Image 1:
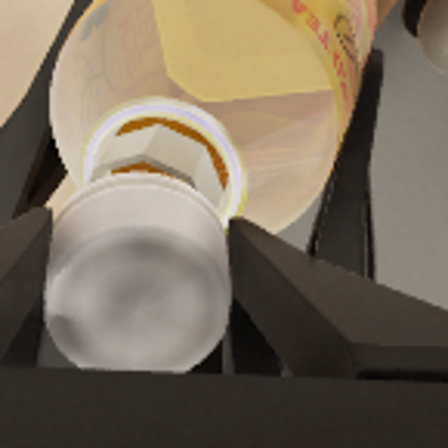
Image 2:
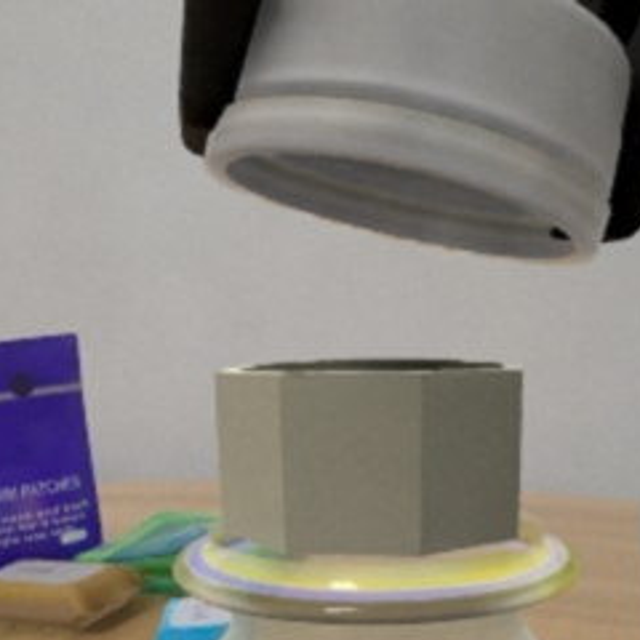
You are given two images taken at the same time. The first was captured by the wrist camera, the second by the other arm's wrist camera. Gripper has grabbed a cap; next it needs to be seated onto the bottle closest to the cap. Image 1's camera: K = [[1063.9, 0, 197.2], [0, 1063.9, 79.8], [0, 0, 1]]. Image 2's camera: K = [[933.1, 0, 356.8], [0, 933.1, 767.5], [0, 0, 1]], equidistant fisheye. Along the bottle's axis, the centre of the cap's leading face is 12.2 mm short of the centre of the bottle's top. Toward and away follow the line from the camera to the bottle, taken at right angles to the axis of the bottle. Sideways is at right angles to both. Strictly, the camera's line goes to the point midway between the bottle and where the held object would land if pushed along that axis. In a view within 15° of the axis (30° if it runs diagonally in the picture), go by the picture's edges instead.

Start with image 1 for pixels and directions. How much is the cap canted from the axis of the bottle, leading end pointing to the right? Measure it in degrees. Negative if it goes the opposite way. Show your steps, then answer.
Leading end at x=137, y=254
10 mm back along its center line: x=137, y=287
If it were straight, that would be at x=121, y=287
The difference has a component of 14.8 px to the right
At about 6.47 px/mm, that's 14.8 / 6.47 = 2.3 mm
Its rear end leans asin(2.3 / 10) = 13° that way, so its leading end points to the left
=> -13
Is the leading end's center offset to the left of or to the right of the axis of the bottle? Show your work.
Leading end at x=137, y=254, bottle at x=142, y=215
Gap along the axis ≈ 12.2 mm
Pushed straight on, it lands at x=154, y=218
Its miss has a component of 11.8 px to the right
Scale that way ≈ 5.75 px/mm
Offset = 11.8 / 5.75 = 2.1 mm
=> right
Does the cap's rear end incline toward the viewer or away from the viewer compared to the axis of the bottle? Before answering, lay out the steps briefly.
Leading end at x=137, y=254
10 mm back along its center line: x=137, y=287
If it were straight, that would be at x=121, y=287
The difference has a component of 5.9 px toward the viewer
At about 5.35 px/mm, that's 5.9 / 5.35 = 1.1 mm
Its rear end leans asin(1.1 / 10) = 6° that way, so its leading end points away from the viewer
=> toward
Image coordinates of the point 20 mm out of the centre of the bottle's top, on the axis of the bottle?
x=111, y=276
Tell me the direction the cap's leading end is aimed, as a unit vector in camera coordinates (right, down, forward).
[-0.06, -0.36, 0.93]
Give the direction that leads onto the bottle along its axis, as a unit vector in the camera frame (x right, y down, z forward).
[0.20, -0.36, 0.91]
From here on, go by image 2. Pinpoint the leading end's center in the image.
x=400, y=208
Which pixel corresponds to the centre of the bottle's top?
x=373, y=364
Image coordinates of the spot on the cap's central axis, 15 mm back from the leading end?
x=445, y=36
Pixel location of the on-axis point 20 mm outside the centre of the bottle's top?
x=369, y=110
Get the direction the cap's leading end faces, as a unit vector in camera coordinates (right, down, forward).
[-0.23, 0.89, 0.39]
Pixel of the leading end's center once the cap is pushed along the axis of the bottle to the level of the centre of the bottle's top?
x=402, y=363
